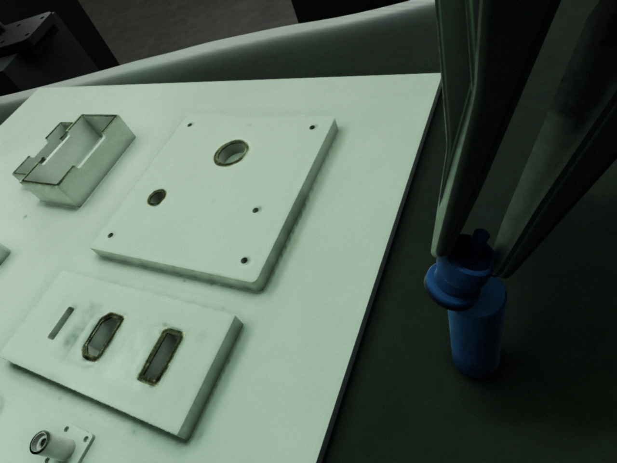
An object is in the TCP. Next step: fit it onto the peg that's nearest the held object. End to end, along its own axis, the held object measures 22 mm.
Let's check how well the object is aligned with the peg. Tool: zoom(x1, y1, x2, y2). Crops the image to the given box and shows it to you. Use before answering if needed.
zoom(380, 200, 580, 400)
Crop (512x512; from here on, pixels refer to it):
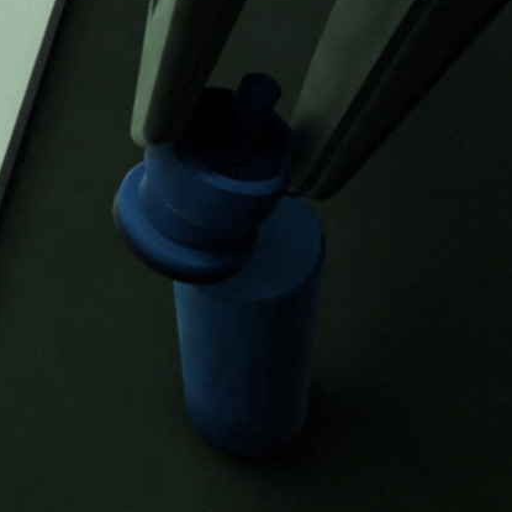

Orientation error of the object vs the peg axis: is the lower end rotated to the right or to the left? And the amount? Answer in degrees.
Left, 21°

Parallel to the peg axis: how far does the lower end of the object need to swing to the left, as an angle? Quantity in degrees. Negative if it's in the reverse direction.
-21

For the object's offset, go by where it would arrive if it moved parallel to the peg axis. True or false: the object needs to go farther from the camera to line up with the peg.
True

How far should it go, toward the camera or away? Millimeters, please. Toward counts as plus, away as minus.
-3.1 mm

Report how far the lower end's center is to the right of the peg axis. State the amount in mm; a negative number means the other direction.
-6.5

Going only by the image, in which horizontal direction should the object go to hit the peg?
Rightward

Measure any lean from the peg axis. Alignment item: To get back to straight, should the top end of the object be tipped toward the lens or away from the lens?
The top end should be tipped 9° toward the lens.
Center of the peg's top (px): (245, 236)
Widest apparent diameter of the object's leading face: 146 px
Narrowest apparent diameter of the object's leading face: 103 px
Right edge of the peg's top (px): (326, 237)
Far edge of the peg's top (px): (241, 173)
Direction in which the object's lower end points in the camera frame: [-0.09, 0.68, 0.73]
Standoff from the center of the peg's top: 7.6 mm
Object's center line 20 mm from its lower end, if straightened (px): (170, 120)
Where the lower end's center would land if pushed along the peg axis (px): (182, 261)
